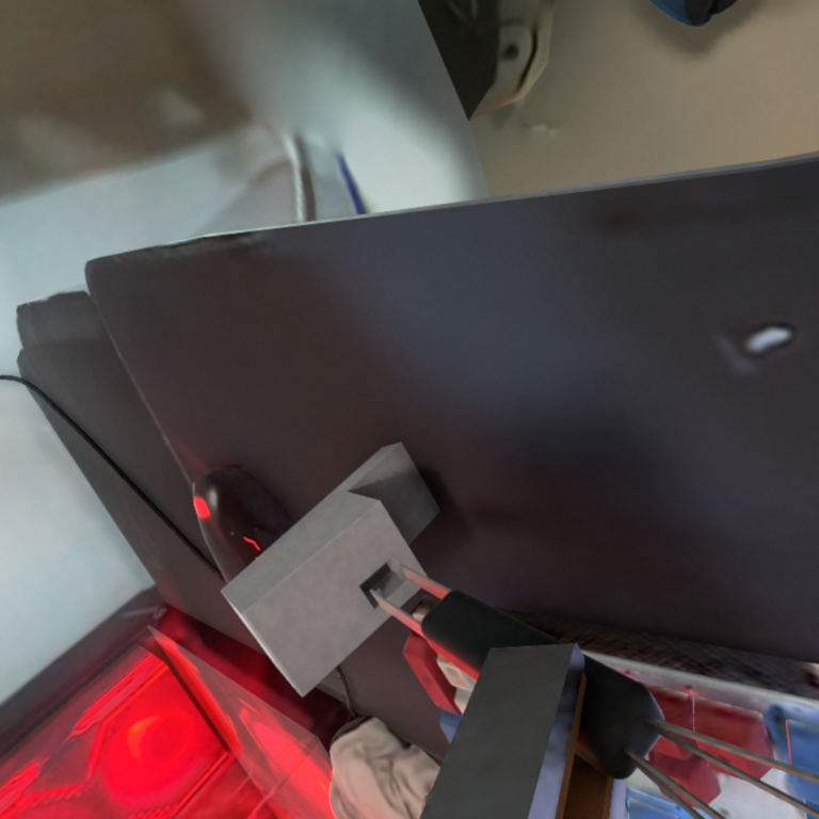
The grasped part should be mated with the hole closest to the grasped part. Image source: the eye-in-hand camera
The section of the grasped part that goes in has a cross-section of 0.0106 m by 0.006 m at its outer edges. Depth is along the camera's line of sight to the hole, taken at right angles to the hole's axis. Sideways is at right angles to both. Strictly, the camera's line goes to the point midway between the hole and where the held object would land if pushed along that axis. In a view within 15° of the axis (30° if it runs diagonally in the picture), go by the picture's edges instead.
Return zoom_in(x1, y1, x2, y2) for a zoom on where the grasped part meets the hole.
zoom_in(260, 470, 480, 690)
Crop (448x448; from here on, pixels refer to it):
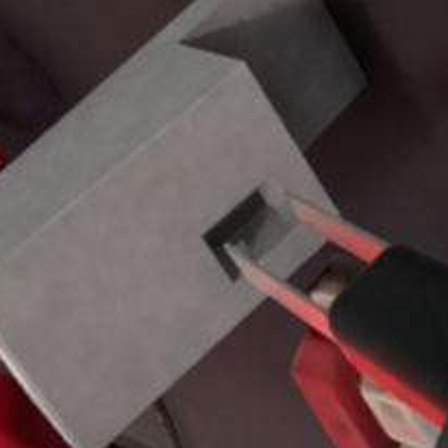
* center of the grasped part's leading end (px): (264, 232)
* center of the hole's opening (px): (253, 228)
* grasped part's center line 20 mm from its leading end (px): (342, 280)
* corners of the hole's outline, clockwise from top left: (201, 236), (272, 173), (302, 220), (232, 284)
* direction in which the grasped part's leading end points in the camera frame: [-0.47, -0.02, 0.88]
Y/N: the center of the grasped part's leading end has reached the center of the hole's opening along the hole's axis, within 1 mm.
no
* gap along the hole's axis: 1.54 cm
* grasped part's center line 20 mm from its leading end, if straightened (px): (344, 274)
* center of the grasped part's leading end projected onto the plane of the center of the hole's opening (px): (213, 206)
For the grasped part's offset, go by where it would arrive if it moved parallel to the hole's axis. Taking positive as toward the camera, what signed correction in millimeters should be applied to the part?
-7.2 mm
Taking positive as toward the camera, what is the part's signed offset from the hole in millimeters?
+7.2 mm
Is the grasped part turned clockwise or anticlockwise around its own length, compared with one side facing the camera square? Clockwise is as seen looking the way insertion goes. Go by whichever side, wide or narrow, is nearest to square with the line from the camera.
clockwise
